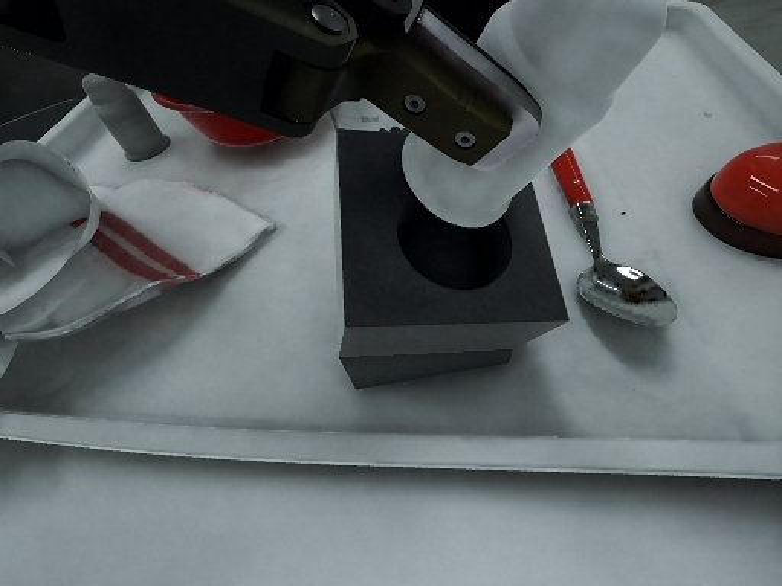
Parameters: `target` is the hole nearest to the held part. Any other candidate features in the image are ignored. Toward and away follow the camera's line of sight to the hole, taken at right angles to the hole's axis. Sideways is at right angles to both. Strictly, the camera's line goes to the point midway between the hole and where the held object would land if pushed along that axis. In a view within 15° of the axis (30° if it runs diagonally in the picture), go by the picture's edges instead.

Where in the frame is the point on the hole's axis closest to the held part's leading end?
[467, 216]
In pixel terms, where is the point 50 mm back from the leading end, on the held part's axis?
[557, 56]
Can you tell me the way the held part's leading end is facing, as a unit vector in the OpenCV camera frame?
[-0.35, 0.31, 0.88]
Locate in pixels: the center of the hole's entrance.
[455, 234]
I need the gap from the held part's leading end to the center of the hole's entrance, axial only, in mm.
12 mm
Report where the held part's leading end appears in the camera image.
[458, 172]
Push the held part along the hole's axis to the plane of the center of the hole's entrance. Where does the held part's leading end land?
[448, 193]
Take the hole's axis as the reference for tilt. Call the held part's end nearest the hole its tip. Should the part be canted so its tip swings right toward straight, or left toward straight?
Right
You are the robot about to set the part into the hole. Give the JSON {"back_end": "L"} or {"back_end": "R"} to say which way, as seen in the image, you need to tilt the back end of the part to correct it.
{"back_end": "L"}
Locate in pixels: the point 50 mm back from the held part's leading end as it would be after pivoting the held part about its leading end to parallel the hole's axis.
[524, 40]
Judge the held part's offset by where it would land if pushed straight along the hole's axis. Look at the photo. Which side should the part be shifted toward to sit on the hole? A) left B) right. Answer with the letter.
B
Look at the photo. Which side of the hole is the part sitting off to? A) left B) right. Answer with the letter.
A
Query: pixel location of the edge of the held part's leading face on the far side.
[478, 137]
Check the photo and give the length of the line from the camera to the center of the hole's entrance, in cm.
14.8 cm
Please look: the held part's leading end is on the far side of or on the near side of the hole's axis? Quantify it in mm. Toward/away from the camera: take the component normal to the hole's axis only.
Far side, 16 mm
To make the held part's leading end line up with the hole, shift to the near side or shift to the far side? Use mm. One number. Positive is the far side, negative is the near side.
-16
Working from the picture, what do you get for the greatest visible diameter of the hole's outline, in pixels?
120 px
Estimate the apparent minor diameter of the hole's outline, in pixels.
98 px
